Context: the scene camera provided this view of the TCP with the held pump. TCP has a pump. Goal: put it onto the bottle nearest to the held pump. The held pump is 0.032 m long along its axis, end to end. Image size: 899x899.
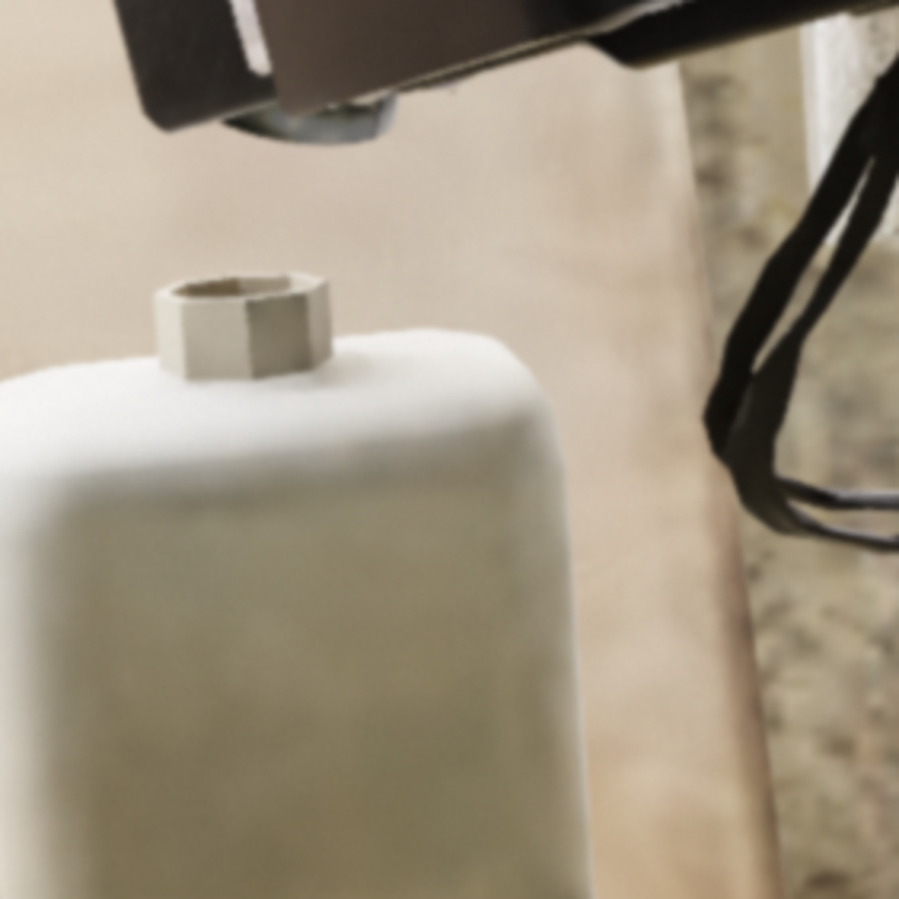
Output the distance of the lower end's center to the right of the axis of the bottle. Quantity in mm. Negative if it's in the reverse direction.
7

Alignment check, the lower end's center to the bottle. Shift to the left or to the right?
Left

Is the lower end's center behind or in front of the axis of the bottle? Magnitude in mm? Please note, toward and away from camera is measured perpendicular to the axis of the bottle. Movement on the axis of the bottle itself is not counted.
Unclear from this view: probably between 9 mm in front and 2 mm behind. I'd look again from closer, or from another side.

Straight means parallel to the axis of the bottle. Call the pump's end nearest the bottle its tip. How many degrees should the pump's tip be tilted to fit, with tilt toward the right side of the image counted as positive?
13.1°

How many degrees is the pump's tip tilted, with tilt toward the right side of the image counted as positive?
-13.1°

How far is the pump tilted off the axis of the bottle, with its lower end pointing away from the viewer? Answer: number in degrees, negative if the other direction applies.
12.8

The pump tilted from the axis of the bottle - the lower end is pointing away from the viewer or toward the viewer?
Away

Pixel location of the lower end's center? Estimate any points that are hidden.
x=290, y=107

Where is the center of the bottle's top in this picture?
x=240, y=287

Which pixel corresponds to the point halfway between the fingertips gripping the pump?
x=250, y=26

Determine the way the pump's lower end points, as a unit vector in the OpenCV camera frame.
[-0.16, 0.92, 0.35]

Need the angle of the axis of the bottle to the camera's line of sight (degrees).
81.6°

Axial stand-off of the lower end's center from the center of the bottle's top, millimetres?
20 mm

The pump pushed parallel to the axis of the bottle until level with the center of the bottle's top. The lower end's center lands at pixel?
x=304, y=289

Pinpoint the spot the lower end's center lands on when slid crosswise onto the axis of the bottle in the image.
x=227, y=107
